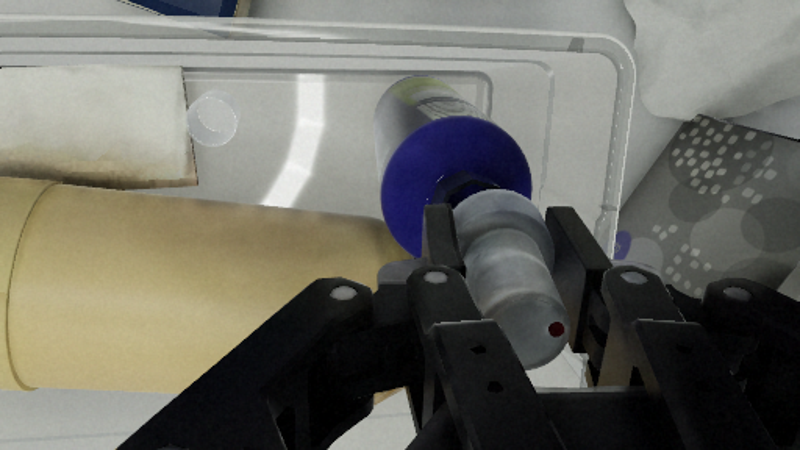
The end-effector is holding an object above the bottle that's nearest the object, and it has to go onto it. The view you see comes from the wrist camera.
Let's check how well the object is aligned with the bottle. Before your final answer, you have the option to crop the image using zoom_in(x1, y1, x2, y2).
zoom_in(360, 170, 580, 390)
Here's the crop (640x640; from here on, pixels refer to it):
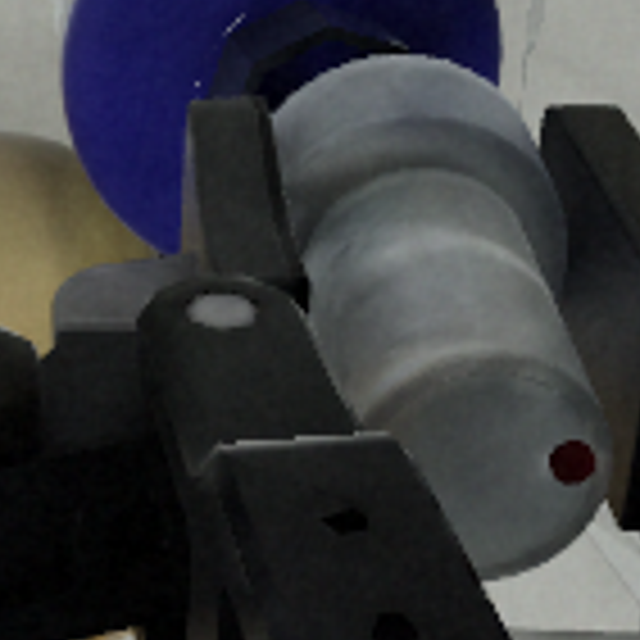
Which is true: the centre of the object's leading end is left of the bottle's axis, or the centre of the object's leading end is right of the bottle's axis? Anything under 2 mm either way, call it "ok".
ok
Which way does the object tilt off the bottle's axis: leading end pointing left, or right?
right
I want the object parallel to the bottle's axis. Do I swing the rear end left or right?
right
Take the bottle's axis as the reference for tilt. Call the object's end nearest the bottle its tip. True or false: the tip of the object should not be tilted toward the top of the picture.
True
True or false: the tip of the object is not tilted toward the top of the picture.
False
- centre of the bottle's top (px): (332, 132)
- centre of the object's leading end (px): (389, 194)
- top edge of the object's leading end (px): (399, 52)
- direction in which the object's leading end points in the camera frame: [-0.04, -0.39, 0.92]
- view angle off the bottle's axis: 23°
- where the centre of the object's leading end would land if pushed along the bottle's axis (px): (336, 132)
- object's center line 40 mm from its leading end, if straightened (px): (546, 373)
